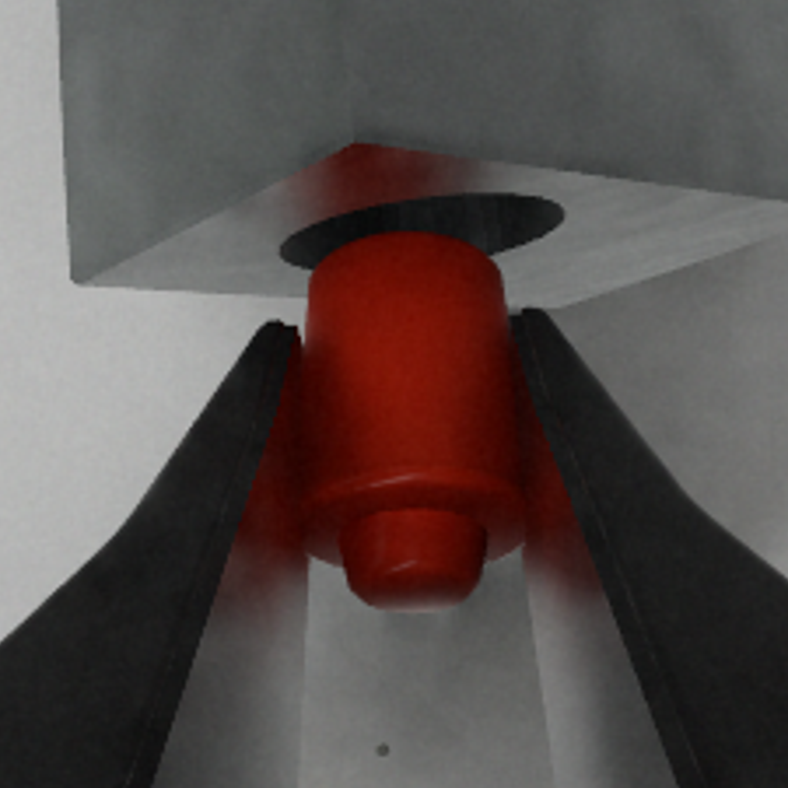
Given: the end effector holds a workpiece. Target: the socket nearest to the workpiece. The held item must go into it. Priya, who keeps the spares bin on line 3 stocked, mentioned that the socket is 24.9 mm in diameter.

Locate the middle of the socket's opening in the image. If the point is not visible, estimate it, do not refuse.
[422, 236]
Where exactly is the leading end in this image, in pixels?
[405, 285]
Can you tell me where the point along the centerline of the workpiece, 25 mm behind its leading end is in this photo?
[413, 554]
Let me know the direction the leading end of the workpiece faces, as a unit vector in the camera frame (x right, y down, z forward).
[-0.02, -0.77, 0.64]
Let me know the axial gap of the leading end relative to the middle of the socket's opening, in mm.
3.7 mm
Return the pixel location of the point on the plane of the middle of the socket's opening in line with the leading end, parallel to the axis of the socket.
[400, 244]
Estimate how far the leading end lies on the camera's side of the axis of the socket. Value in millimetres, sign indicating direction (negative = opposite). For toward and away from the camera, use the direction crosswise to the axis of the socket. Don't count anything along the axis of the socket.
-1.7
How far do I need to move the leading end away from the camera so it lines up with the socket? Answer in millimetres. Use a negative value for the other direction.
-1.7
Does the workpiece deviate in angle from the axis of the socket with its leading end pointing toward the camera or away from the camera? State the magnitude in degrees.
away, 22 deg
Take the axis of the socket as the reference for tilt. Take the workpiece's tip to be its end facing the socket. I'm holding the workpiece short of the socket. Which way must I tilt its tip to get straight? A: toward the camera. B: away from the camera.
A
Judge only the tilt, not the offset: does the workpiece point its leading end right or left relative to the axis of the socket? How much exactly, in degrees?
right, 5 deg
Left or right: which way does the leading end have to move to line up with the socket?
right
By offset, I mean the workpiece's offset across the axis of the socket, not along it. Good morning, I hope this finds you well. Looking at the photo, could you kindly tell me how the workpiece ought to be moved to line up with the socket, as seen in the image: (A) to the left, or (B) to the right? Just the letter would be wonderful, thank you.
B
